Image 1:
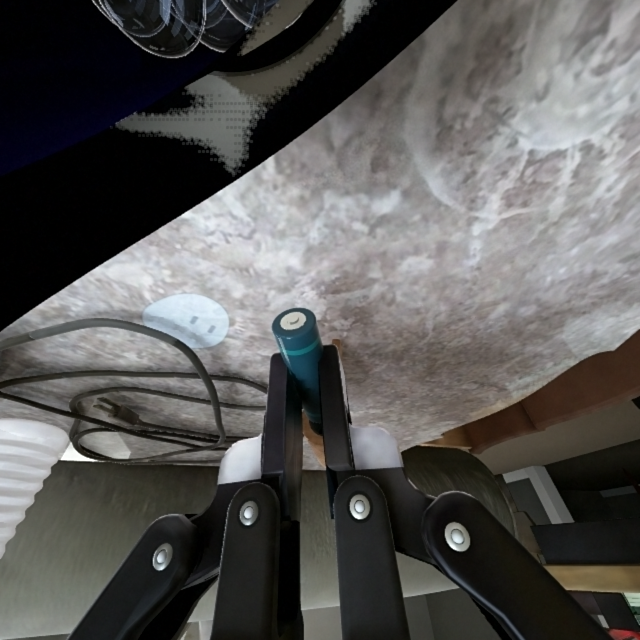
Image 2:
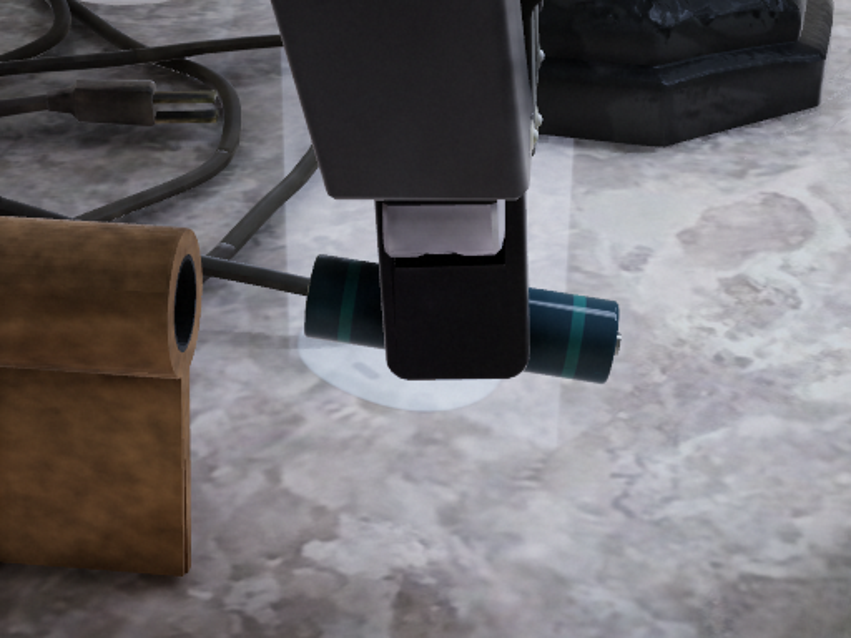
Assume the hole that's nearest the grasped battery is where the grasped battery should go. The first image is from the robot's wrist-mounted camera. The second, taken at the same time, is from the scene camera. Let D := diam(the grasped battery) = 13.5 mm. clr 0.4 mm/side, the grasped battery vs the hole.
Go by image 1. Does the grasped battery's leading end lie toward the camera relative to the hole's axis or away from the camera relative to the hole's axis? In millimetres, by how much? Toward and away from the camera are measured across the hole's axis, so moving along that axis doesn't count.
toward, 3.4 mm
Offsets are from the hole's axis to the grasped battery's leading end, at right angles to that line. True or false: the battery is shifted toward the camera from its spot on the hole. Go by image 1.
True
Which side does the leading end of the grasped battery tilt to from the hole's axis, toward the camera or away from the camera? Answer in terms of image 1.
toward
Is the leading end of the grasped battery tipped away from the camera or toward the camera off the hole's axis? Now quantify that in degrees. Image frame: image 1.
toward, 7°
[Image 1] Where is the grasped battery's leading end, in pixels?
(320, 408)
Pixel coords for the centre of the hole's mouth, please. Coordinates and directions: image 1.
(325, 419)
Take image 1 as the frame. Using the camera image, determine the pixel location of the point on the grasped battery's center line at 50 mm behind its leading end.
(292, 319)
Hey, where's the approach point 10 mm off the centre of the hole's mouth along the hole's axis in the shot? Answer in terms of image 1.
(322, 410)
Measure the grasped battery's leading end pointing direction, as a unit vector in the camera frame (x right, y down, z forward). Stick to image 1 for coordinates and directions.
[0.17, 0.74, 0.65]
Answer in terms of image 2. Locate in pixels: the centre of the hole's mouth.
(185, 303)
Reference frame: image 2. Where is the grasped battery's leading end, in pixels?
(308, 294)
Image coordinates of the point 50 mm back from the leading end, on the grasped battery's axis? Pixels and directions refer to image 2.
(616, 343)
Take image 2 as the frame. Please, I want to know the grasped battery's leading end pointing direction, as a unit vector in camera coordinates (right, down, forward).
[-0.99, -0.16, 0.00]
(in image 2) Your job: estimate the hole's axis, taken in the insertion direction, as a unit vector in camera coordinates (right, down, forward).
[-0.99, -0.06, 0.09]
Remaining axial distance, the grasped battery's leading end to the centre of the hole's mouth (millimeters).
20.4 mm
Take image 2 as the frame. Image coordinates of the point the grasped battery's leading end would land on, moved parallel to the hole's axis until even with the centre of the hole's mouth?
(183, 286)
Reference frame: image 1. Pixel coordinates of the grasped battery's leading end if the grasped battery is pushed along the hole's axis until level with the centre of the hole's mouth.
(326, 426)
